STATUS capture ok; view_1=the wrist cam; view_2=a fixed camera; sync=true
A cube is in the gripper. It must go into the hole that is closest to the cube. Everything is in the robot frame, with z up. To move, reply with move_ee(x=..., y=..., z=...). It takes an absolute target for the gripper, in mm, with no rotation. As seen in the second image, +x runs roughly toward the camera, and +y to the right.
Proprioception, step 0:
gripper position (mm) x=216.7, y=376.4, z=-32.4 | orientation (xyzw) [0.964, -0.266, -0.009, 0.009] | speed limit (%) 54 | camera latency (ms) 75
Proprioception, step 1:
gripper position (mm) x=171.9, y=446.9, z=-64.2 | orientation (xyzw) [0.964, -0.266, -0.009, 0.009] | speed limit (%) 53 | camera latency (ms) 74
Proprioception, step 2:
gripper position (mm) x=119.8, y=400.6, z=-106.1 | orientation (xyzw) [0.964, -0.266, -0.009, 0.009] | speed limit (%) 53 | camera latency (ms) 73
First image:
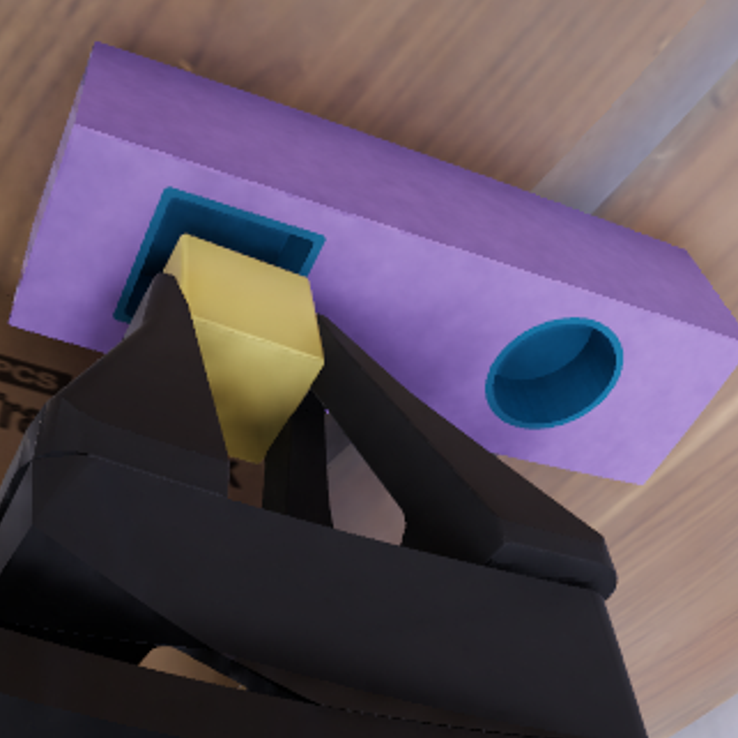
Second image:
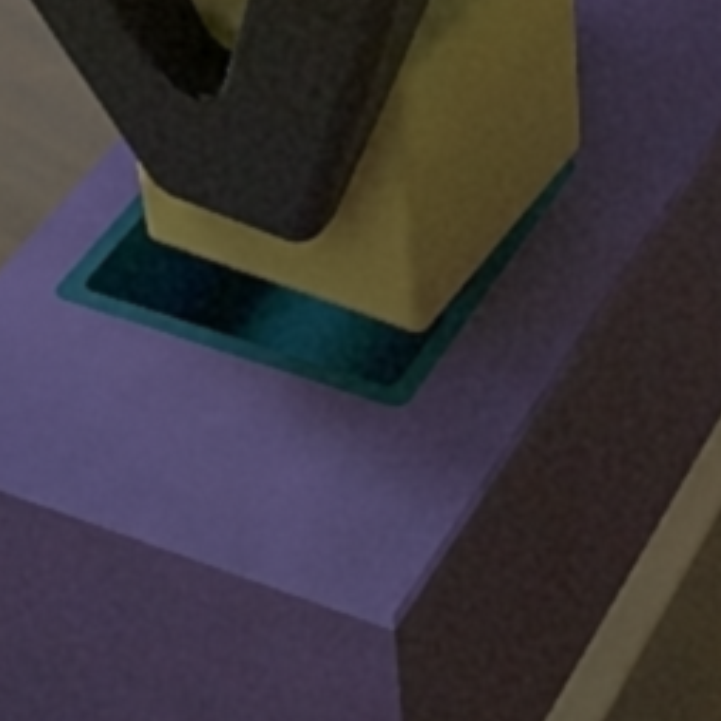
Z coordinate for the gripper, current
-106.1 mm
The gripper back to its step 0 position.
move_ee(x=216.7, y=376.4, z=-32.4)
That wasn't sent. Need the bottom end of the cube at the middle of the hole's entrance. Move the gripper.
move_ee(x=119.6, y=396.6, z=-109.7)
